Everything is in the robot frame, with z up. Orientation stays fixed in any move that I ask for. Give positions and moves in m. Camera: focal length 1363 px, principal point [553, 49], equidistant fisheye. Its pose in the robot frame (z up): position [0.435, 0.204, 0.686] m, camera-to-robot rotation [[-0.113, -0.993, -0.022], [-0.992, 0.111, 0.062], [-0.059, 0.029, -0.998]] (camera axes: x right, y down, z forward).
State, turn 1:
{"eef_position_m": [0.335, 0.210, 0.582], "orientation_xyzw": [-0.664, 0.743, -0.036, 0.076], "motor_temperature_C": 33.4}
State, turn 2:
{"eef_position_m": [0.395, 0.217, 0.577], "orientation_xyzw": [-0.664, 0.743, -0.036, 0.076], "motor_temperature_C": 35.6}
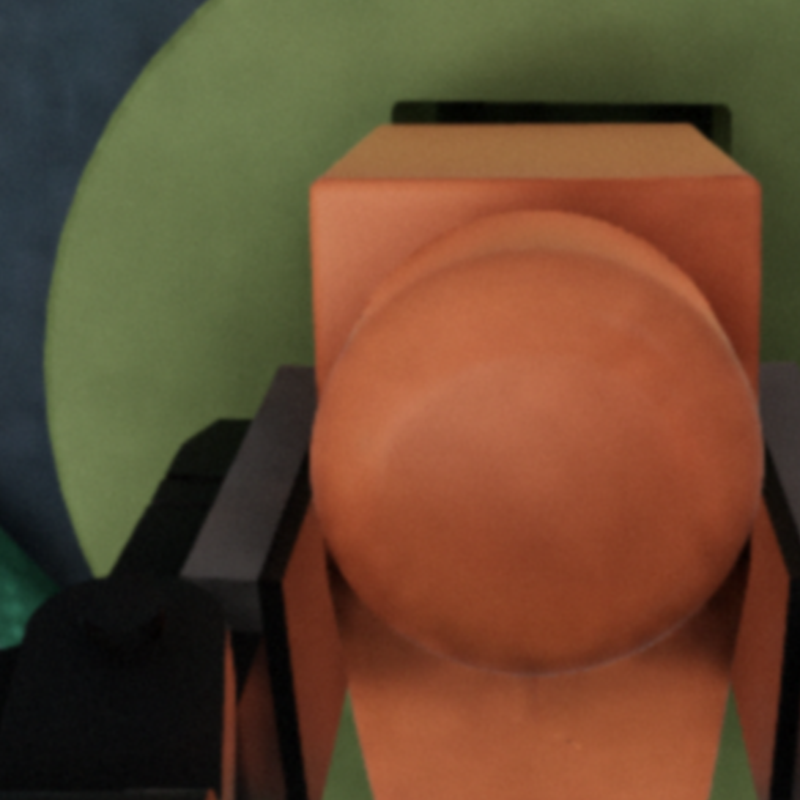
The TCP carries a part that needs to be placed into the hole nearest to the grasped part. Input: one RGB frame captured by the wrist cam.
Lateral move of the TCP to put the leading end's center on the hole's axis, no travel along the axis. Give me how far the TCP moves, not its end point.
[0.000, -0.002, 0.000]

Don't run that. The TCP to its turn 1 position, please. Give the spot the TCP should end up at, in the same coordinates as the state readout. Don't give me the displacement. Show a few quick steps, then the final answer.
Now at [0.395, 0.217, 0.577]
Move by [-0.060, -0.007, 0.005]
x: 0.395 - 0.060 = 0.335
y: 0.217 - 0.007 = 0.210
z: 0.577 + 0.005 = 0.582
So: [0.335, 0.210, 0.582]

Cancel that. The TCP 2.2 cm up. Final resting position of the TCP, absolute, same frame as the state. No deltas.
[0.395, 0.217, 0.599]
